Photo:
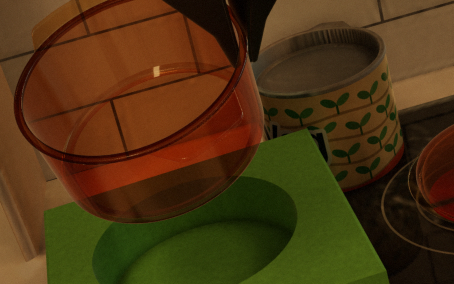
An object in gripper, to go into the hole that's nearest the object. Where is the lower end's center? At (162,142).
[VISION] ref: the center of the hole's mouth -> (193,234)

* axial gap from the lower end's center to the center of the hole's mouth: 42.8 mm
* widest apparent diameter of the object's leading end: 211 px
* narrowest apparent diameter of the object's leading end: 144 px

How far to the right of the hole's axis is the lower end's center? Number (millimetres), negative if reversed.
-0.4
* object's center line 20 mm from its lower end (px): (145,105)

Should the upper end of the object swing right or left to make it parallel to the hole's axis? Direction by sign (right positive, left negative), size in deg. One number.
5.2

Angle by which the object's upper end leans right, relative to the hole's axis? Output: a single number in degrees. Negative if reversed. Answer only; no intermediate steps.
-5.2
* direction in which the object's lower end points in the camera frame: [0.27, 0.67, 0.70]

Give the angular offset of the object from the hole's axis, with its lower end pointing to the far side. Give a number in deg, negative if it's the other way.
15.8
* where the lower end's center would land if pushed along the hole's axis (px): (192,234)
